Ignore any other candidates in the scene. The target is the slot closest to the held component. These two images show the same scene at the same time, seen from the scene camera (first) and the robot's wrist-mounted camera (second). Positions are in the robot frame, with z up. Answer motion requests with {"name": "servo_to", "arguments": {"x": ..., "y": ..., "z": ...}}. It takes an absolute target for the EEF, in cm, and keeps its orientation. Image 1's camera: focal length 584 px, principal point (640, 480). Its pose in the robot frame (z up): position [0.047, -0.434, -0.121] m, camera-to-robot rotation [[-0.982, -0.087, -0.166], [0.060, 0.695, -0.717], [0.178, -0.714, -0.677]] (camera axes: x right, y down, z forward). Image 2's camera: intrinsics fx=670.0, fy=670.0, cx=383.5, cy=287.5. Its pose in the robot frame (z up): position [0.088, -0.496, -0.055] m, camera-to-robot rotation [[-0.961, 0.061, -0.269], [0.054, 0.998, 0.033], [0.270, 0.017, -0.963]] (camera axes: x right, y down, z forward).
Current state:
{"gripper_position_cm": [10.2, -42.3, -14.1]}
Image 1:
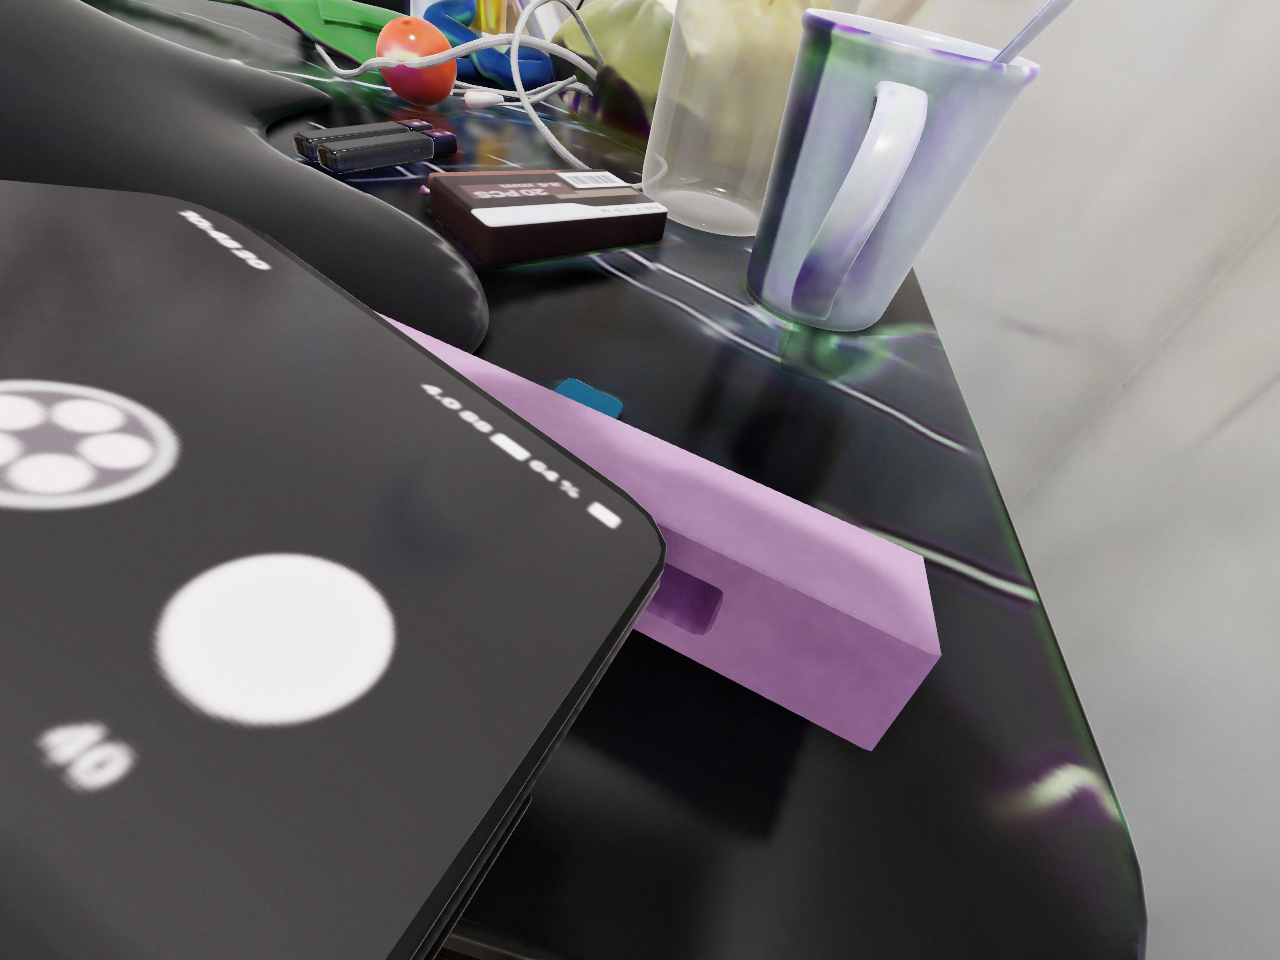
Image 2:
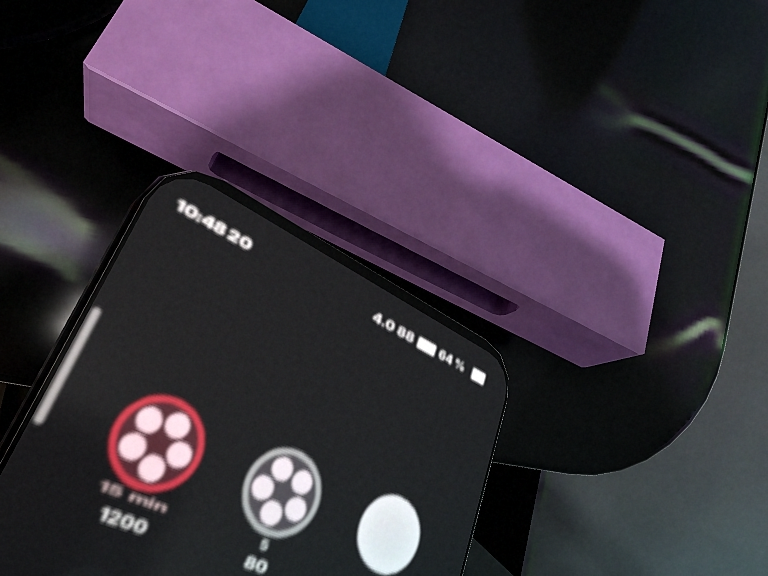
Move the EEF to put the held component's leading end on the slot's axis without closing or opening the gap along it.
{"name": "servo_to", "arguments": {"x": 10.0, "y": -41.4, "z": -16.5}}

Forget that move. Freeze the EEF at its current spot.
{"name": "servo_to", "arguments": {"x": 10.2, "y": -42.3, "z": -14.1}}
